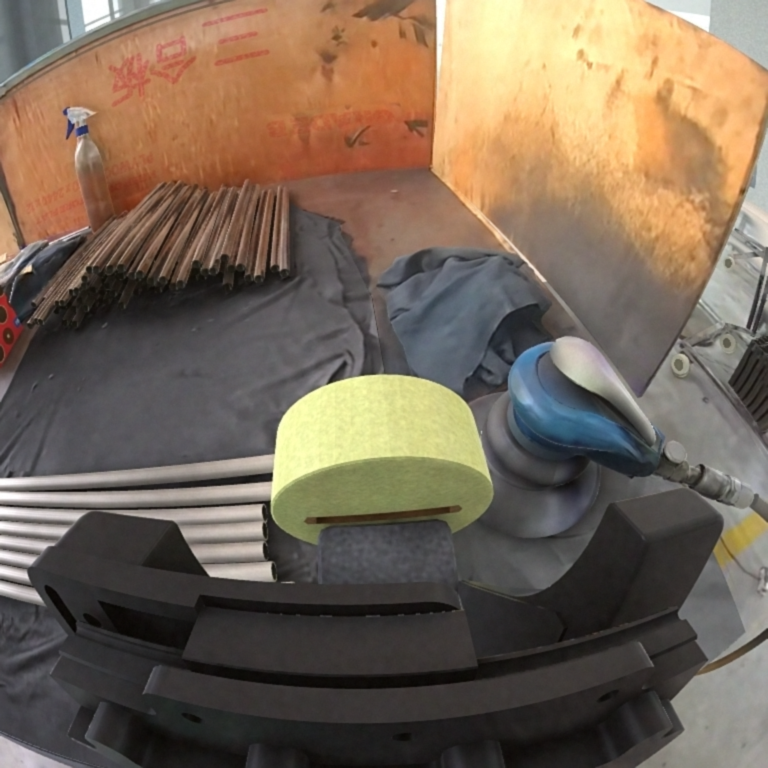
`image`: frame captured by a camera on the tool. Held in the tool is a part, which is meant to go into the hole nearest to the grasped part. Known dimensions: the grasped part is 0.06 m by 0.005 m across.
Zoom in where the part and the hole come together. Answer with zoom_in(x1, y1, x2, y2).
zoom_in(260, 430, 510, 680)
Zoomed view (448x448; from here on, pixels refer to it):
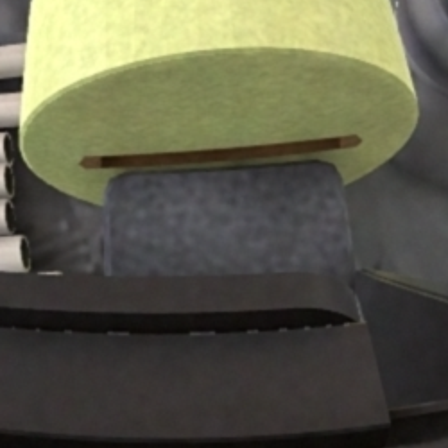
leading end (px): (222, 166)
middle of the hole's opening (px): (221, 154)
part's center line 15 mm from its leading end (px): (226, 223)
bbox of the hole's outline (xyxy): [93, 136, 348, 167]
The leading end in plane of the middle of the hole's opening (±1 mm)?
yes
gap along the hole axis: 1 mm
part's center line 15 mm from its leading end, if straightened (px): (227, 222)
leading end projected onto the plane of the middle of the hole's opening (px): (221, 164)
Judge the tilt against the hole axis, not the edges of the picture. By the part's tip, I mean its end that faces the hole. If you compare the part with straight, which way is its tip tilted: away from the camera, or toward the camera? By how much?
Toward the camera, 5 degrees
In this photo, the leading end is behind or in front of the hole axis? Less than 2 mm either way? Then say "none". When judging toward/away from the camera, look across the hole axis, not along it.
behind
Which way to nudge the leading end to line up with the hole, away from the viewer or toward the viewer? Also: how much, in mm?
6 mm toward
